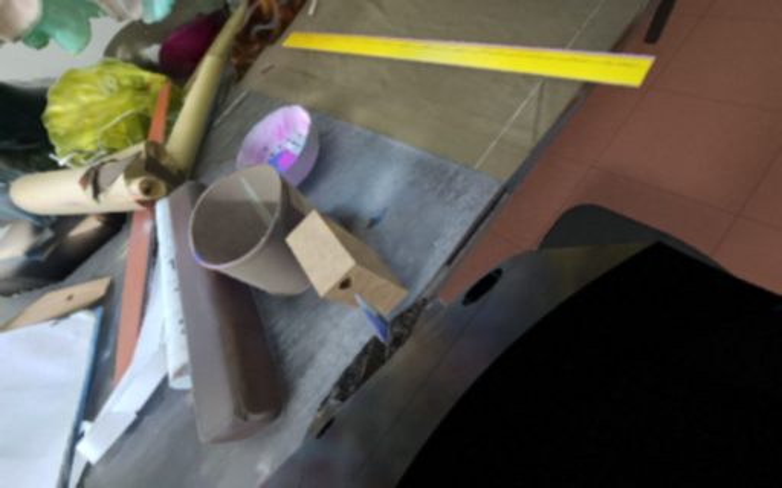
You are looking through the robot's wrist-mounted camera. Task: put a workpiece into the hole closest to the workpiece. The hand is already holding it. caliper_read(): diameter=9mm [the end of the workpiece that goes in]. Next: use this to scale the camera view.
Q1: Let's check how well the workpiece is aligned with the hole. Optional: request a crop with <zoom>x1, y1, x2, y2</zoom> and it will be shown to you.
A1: <zoom>280, 210, 440, 370</zoom>
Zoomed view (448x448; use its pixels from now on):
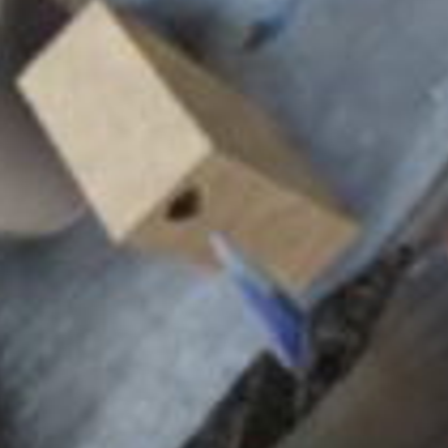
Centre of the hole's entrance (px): (188, 203)
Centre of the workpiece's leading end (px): (210, 231)
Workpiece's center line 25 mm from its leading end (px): (285, 322)
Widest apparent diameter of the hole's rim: 50 px
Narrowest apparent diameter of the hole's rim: 25 px
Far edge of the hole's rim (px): (195, 213)
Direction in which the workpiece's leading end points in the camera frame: [-0.64, -0.64, 0.42]
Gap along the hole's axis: 6.9 mm
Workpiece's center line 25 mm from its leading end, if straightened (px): (275, 324)
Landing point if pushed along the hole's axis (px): (194, 208)
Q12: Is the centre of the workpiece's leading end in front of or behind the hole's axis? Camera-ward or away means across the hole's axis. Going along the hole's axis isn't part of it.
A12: Behind
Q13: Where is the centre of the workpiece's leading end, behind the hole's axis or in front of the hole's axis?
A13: Behind
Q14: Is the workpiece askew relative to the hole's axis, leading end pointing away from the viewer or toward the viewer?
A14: Toward
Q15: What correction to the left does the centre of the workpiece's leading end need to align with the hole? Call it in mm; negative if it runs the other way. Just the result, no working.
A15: 0.4
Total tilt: 8°
